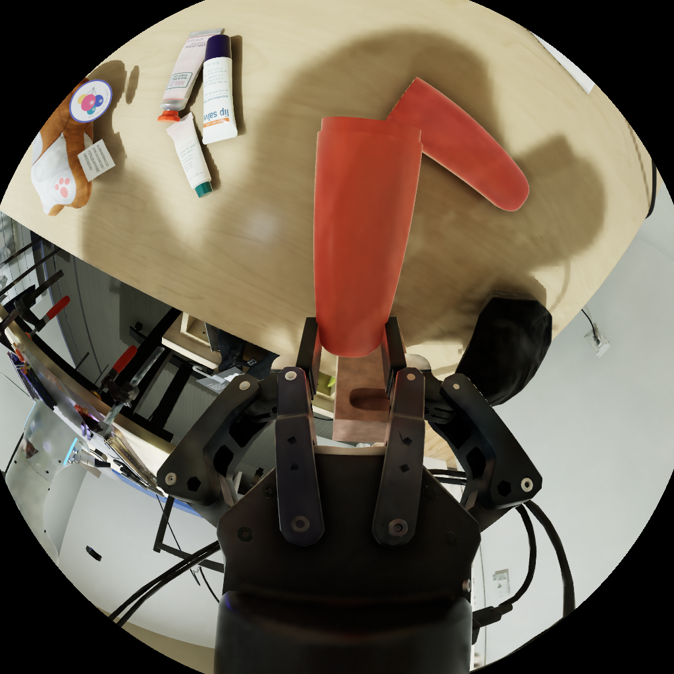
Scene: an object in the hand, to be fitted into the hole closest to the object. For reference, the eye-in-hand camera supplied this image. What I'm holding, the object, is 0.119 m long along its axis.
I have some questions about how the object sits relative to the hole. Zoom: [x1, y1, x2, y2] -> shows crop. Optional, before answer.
[130, 130, 520, 520]
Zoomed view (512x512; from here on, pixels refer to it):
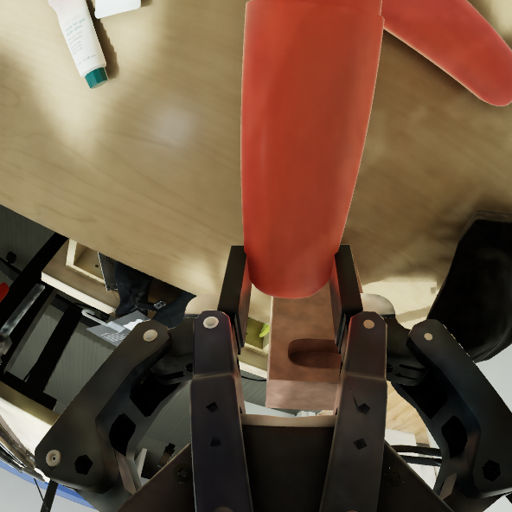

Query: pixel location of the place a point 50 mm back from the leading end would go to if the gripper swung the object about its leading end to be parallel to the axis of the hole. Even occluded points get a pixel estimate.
(300, 189)

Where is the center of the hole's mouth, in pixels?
(323, 353)

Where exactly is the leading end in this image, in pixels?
(286, 292)

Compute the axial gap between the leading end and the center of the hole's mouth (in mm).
27.9 mm

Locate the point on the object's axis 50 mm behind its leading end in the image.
(298, 186)

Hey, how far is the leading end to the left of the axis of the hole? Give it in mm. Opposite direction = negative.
23.1

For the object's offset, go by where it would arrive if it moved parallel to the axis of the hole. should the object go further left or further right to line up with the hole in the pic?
further right

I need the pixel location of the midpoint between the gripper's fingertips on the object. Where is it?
(290, 261)

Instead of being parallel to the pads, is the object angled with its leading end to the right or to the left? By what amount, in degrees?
Left, 6 degrees

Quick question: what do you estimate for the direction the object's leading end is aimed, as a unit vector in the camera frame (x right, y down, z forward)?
[-0.06, 0.80, 0.60]

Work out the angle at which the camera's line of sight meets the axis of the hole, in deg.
38 degrees

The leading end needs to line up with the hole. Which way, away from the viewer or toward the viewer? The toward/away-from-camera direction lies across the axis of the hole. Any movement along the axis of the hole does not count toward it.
Toward

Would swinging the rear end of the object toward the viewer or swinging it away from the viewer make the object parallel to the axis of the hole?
Toward

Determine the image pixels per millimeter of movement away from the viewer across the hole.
1.6

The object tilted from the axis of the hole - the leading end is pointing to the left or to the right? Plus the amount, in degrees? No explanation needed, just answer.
Right, 1 degree
